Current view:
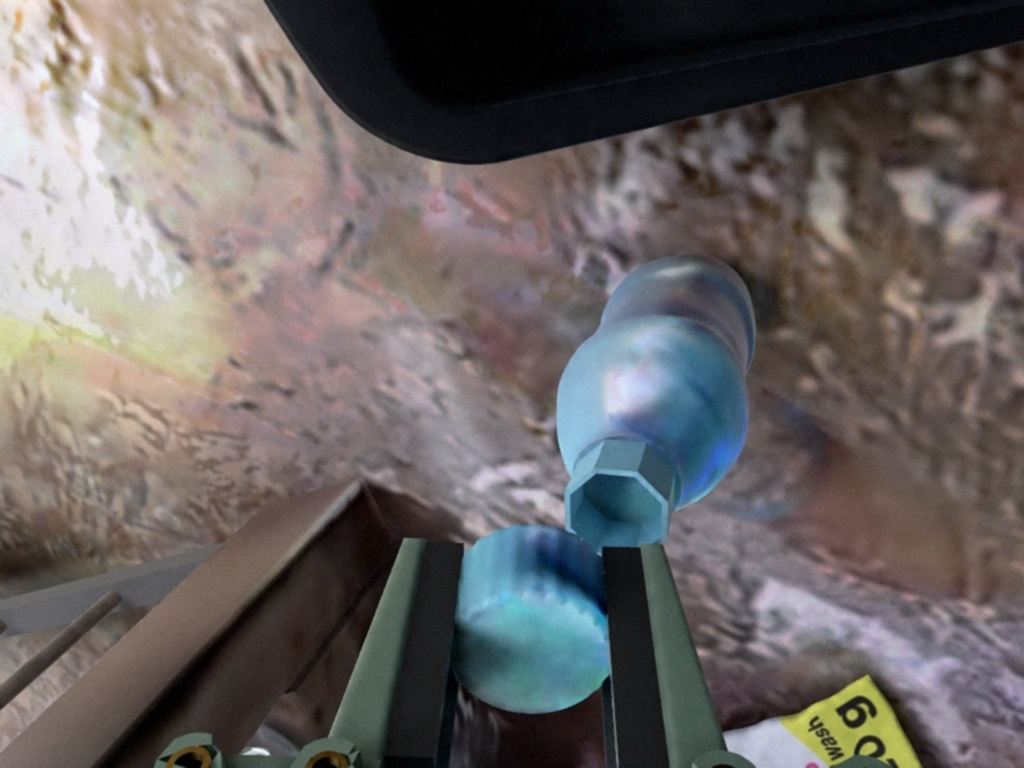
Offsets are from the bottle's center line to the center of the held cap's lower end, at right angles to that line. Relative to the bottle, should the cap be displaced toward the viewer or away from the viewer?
Away from the viewer
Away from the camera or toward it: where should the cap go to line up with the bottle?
Away from it
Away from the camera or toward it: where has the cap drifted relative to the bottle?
Toward it
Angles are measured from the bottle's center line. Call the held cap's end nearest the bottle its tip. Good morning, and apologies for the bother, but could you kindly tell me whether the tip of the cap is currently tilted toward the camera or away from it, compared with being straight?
Toward
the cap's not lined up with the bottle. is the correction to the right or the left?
to the right
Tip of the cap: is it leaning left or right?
Left.
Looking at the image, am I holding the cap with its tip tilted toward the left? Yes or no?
Yes
